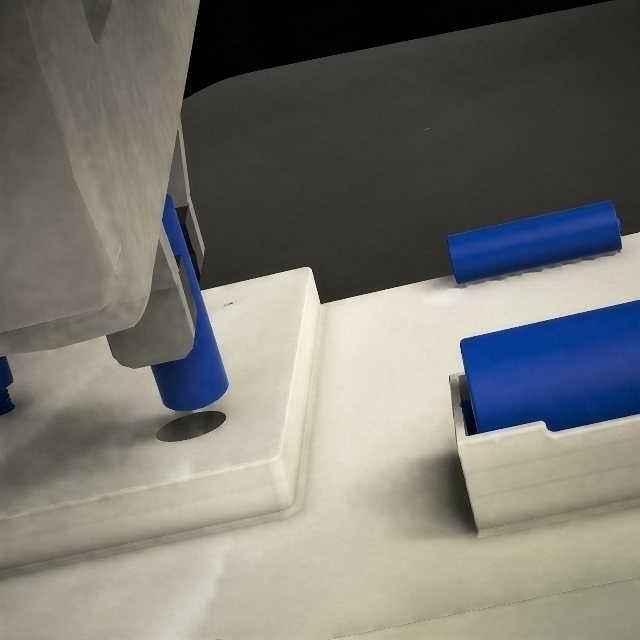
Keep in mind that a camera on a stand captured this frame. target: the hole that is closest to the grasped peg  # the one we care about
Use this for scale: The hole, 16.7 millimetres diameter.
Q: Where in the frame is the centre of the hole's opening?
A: [190, 425]
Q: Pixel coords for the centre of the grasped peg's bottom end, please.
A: [196, 392]
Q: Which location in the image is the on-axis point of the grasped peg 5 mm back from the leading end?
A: [190, 374]
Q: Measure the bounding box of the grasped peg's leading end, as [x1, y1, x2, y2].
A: [162, 373, 229, 412]
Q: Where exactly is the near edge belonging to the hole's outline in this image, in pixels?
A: [194, 437]
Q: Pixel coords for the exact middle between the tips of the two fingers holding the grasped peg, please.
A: [167, 318]
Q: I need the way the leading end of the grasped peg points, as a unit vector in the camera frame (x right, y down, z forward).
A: [0.23, 0.85, 0.48]
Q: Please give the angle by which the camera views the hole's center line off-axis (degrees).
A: 71
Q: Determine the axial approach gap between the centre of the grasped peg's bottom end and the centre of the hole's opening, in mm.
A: 7.6
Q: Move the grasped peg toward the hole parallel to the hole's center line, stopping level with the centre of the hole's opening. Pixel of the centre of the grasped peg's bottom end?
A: [204, 422]
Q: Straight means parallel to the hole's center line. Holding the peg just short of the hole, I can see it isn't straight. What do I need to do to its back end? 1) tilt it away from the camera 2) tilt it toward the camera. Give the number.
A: 1
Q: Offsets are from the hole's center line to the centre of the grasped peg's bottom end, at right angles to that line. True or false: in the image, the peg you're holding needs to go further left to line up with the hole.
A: True
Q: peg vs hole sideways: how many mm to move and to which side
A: 3.3 mm, left
